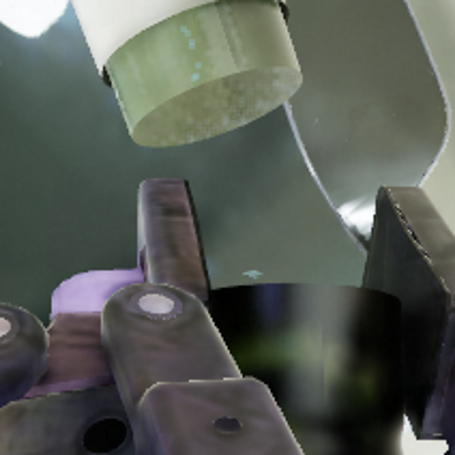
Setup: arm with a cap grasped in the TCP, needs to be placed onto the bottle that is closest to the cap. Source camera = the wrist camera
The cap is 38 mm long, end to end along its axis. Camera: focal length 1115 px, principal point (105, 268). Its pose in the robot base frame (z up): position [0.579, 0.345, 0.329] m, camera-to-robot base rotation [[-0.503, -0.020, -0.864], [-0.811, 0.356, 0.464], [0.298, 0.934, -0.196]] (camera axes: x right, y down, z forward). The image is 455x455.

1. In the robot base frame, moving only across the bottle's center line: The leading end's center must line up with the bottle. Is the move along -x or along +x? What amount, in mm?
4.9 mm -x

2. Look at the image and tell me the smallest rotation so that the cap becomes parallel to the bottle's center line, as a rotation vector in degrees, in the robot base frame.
[16, -11, 0]

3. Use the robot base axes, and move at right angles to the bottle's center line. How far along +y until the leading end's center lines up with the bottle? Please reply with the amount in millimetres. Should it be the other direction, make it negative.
2.3

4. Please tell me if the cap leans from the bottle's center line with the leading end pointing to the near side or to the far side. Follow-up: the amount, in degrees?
5° to the far side

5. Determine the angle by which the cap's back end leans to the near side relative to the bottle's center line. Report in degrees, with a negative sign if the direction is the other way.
5

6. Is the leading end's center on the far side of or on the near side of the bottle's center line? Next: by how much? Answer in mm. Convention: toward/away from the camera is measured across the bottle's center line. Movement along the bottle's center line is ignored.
5.4 mm to the near side

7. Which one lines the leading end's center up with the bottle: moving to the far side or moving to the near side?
far side

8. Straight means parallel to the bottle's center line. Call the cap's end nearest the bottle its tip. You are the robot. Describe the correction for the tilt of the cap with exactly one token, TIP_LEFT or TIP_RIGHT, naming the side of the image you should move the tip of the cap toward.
TIP_LEFT

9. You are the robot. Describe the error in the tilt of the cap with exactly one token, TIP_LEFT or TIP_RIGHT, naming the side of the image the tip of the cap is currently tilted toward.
TIP_RIGHT

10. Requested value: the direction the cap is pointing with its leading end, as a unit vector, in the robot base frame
[-0.18, -0.27, -0.95]

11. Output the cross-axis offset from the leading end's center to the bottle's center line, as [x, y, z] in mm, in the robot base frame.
[-4.9, 2.3, 0.0]

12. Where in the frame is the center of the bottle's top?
(216, 109)

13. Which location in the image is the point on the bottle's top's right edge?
(303, 77)

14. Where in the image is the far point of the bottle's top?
(225, 132)

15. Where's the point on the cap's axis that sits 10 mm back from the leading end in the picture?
(290, 376)

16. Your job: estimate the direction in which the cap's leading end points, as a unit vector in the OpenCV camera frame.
[0.03, -0.98, 0.22]

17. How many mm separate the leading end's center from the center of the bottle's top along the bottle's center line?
32.4 mm

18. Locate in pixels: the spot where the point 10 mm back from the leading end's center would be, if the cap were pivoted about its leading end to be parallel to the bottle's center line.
(313, 372)

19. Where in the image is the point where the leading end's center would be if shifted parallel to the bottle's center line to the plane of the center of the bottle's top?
(216, 97)
